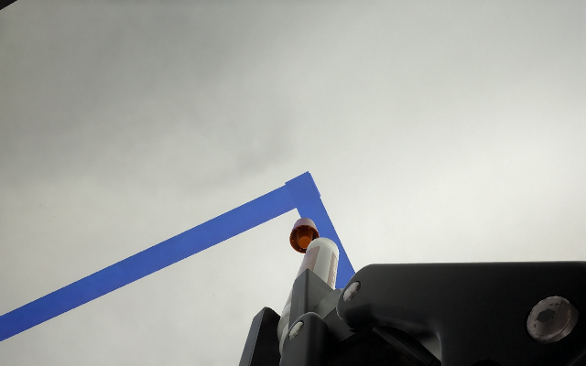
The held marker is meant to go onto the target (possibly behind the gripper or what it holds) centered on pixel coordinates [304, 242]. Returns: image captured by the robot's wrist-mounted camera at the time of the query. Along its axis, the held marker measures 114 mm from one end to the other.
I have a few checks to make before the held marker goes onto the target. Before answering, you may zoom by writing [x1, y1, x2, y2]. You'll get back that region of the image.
[260, 190, 360, 290]
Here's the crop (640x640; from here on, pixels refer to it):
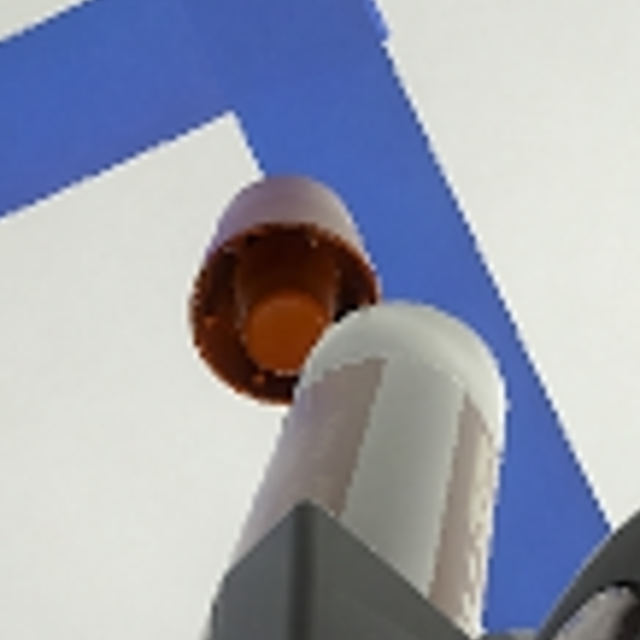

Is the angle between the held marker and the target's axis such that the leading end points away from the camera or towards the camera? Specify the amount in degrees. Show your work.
Leading end at [402, 401]
30 mm back along its center line: [372, 519]
If it were straight, that would be at [421, 555]
The difference has a component of 37.1 px towards the camera
At about 12.46 px/mm, that's 37.1 / 12.46 = 3.0 mm
Its tail end leans asin(3.0 / 30) = 6° that way, so its leading end points away from the camera
Answer: 6 deg away

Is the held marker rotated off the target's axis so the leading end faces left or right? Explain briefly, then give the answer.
Leading end at [402, 401]
30 mm back along its center line: [372, 519]
If it were straight, that would be at [421, 555]
The difference has a component of 46.4 px left
At about 13.44 px/mm, that's 46.4 / 13.44 = 3.5 mm
Its tail end leans asin(3.5 / 30) = 7° that way, so its leading end points right
Answer: Right

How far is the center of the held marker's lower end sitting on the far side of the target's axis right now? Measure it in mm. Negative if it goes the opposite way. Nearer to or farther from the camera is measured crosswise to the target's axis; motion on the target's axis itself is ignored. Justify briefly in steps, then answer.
Leading end at [402, 401], target at [286, 334]
Gap along the axis ≈ 24.9 mm
Pushed straight on, it lands at [390, 301]
Its miss has a component of 26.9 px towards the camera
Scale that way ≈ 9.88 px/mm
Offset = 26.9 / 9.88 = 2.7 mm
Answer: -2.7
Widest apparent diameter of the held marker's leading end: 208 px
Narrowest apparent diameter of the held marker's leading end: 197 px
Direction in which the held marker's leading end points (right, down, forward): [0.15, -0.12, 0.98]
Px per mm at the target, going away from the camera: 9.8
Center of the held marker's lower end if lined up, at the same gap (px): [287, 437]
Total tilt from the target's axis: 9 deg
